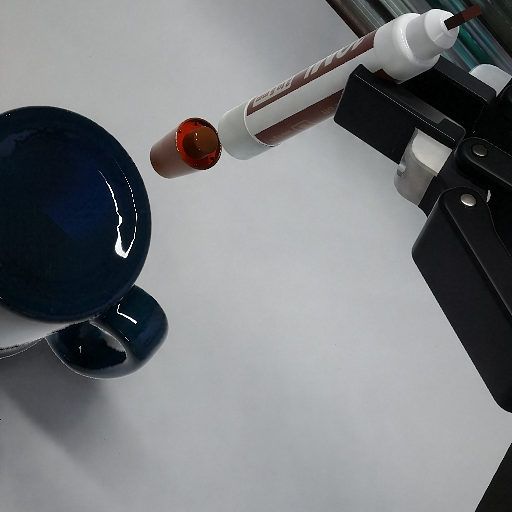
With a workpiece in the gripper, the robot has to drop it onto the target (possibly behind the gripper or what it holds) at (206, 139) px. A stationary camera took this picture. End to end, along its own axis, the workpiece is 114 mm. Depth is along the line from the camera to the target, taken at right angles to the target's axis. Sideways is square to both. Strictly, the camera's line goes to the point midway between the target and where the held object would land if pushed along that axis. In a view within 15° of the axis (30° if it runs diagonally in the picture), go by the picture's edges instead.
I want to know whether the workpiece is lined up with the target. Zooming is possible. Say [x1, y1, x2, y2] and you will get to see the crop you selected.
[170, 80, 310, 220]
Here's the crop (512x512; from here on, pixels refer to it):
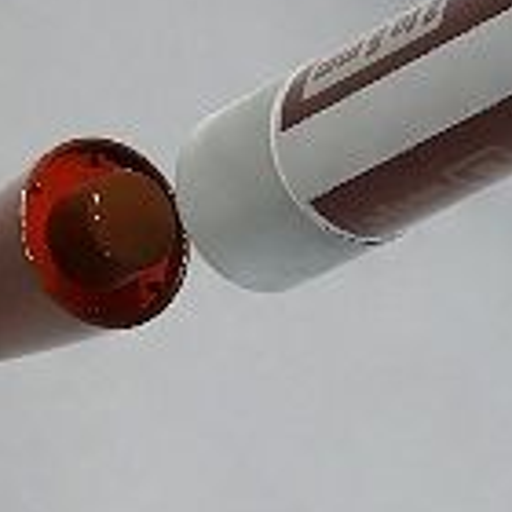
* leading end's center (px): [252, 202]
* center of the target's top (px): [134, 218]
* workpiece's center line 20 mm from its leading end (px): [379, 136]
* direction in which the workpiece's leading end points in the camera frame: [-0.57, 0.23, 0.79]
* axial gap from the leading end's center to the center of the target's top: 16.7 mm
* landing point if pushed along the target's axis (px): [159, 247]
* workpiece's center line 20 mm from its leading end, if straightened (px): [372, 146]
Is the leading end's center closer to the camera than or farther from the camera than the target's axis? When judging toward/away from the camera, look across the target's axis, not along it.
farther
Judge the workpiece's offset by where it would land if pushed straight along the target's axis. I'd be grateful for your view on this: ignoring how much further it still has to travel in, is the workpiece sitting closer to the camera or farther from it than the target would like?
farther
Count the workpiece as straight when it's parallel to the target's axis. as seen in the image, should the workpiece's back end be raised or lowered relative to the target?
it should be lowered.
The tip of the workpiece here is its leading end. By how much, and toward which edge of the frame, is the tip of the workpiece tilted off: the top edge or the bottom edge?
2° toward the bottom edge
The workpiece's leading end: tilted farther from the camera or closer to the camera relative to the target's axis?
closer
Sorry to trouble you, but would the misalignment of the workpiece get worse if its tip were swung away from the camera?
No
